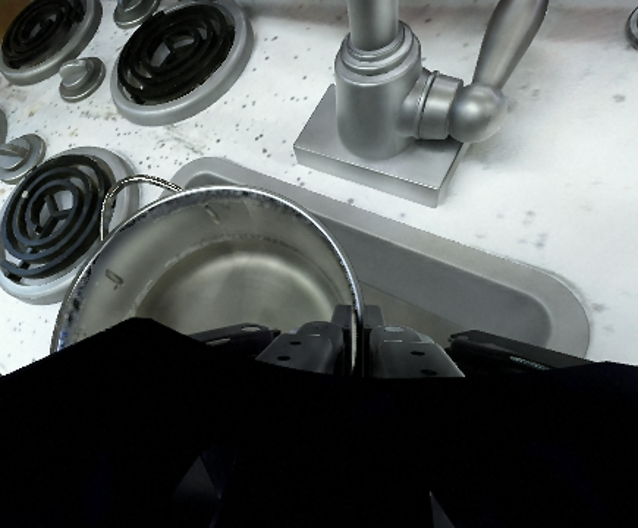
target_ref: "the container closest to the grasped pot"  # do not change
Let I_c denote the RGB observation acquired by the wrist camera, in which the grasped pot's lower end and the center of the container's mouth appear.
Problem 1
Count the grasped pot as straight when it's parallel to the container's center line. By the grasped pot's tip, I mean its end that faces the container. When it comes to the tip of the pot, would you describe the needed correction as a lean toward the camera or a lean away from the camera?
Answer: Toward
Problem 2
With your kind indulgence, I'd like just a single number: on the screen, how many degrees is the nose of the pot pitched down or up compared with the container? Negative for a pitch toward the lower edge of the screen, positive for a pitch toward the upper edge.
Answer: -2.6°
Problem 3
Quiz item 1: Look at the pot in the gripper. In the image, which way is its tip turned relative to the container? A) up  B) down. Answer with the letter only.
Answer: B
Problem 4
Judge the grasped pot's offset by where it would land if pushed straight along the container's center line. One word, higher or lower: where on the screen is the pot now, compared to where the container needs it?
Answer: lower
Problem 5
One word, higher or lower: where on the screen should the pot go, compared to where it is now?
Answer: higher
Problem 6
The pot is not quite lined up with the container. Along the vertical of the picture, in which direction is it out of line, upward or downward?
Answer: Downward
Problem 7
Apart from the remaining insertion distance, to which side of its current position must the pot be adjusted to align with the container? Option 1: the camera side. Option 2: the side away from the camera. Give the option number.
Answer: 1
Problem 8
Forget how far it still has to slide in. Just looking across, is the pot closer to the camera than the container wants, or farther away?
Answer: farther away
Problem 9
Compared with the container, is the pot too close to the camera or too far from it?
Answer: Too far
